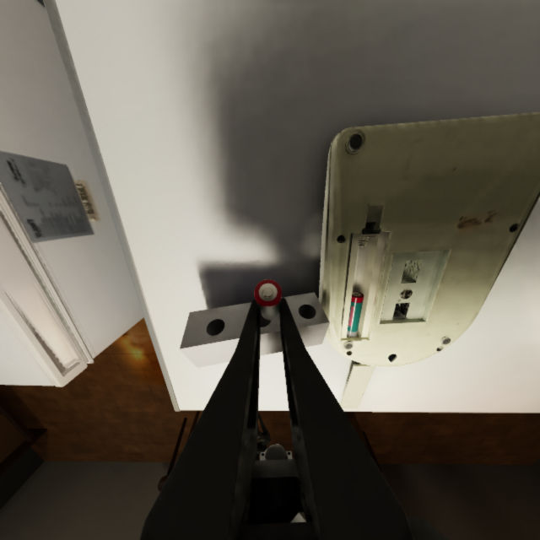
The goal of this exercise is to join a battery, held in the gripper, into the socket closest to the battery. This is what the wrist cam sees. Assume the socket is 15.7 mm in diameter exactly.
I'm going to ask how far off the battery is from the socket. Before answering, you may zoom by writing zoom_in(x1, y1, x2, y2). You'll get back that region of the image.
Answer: zoom_in(200, 230, 330, 360)
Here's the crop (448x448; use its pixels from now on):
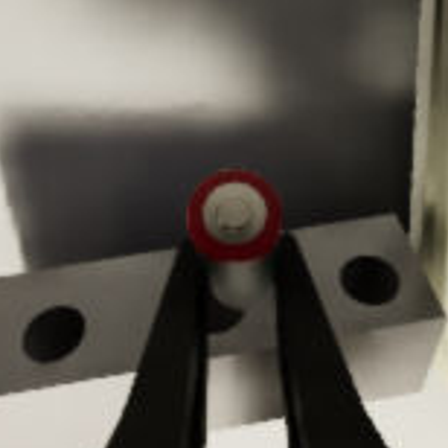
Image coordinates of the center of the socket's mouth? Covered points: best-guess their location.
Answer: [216, 305]
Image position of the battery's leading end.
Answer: [241, 277]
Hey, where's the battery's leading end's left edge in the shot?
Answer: [210, 281]
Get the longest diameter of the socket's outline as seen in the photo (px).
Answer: 61 px
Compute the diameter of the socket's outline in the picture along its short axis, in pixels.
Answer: 53 px
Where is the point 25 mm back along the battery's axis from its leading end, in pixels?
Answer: [238, 251]
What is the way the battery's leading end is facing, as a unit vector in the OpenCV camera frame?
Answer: [0.02, 0.43, 0.90]
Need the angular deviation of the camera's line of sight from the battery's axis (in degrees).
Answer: 11 degrees
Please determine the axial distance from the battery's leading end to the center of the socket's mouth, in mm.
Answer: 21 mm
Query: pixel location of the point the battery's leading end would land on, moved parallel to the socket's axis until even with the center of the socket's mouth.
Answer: [245, 326]
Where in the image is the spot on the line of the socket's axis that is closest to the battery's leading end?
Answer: [209, 256]
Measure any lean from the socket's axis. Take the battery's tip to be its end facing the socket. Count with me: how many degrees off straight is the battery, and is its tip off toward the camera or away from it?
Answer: 24 degrees, away from the camera.
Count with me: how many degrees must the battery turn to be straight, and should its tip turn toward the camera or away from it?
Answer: 24 degrees, toward the camera.
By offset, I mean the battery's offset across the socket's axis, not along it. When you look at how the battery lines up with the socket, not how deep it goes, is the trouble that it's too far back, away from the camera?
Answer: No
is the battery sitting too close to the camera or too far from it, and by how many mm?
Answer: too close to the camera, 7 mm
